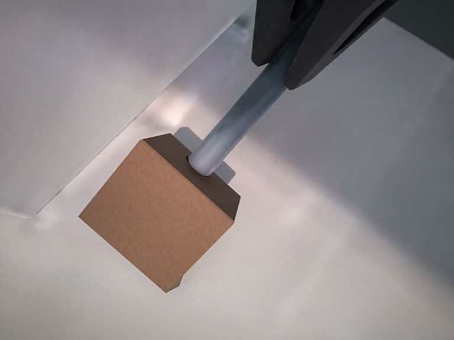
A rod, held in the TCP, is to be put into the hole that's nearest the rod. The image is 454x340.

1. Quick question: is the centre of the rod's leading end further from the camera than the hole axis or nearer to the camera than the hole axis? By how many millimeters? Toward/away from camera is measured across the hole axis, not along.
6 mm nearer
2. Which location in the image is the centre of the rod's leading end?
(198,167)
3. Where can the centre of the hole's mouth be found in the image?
(197,166)
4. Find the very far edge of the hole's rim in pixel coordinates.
(200,163)
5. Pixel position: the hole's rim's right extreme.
(209,176)
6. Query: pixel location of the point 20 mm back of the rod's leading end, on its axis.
(233,126)
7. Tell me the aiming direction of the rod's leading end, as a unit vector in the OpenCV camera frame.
[-0.65, 0.72, 0.24]
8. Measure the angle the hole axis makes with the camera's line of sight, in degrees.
74
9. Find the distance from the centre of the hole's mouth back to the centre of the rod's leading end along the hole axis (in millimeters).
1
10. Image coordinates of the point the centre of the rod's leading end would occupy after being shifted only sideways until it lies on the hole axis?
(199,163)
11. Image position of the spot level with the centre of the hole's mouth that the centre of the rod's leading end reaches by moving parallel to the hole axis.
(195,169)
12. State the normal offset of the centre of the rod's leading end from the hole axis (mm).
6
